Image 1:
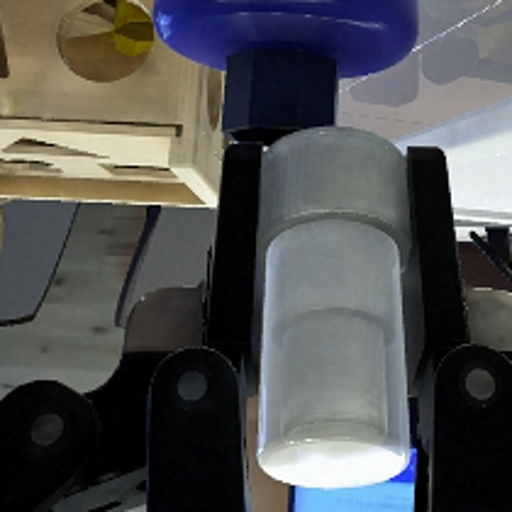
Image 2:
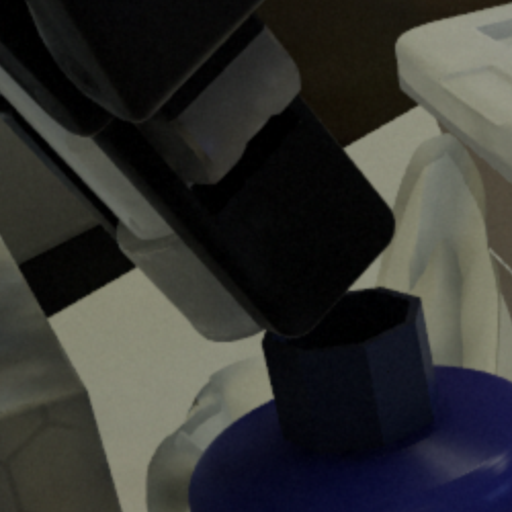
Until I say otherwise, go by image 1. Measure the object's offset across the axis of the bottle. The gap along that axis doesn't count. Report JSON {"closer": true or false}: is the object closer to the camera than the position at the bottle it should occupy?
{"closer": true}
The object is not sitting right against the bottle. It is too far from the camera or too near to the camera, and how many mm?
Too near to the camera, by 2.8 mm.
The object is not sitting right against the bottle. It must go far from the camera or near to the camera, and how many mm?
Far from the camera, by 2.8 mm.
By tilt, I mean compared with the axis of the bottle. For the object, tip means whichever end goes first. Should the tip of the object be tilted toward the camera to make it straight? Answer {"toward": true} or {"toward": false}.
{"toward": true}
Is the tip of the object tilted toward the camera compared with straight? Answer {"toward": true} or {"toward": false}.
{"toward": false}
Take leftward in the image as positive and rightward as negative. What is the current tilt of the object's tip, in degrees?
2°
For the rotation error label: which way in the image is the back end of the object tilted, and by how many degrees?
Right, 2°
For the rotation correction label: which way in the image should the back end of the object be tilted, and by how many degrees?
Left, 2°
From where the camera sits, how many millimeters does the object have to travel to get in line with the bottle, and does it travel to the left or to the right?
10.0 mm, to the left
